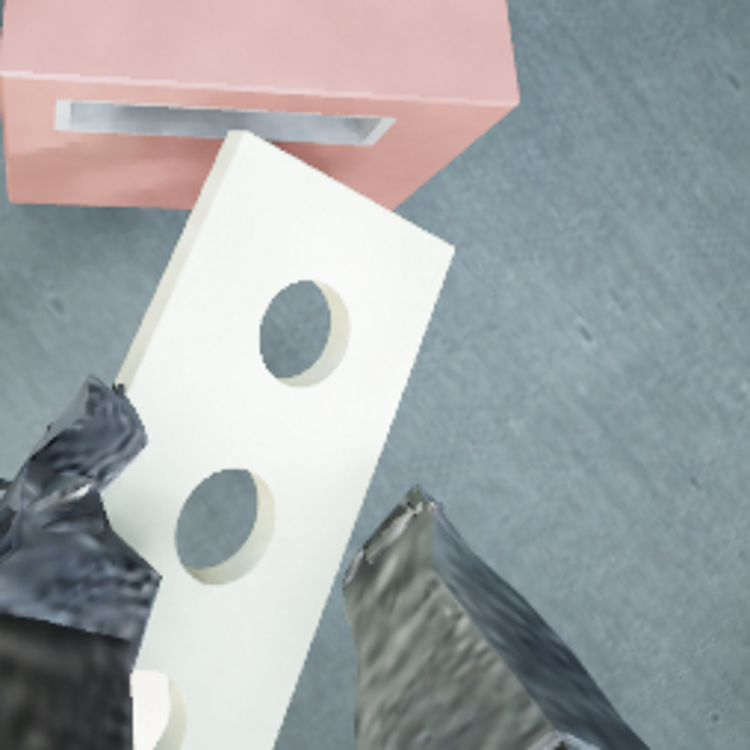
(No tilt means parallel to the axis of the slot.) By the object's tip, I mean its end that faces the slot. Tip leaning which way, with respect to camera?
Toward the camera.
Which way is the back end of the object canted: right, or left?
It's canted left.
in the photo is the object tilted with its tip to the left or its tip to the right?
right
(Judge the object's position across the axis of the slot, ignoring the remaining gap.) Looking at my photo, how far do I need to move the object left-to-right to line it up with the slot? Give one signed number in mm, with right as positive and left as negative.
-13.4 mm
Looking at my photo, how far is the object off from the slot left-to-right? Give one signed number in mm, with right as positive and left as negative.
+13.4 mm
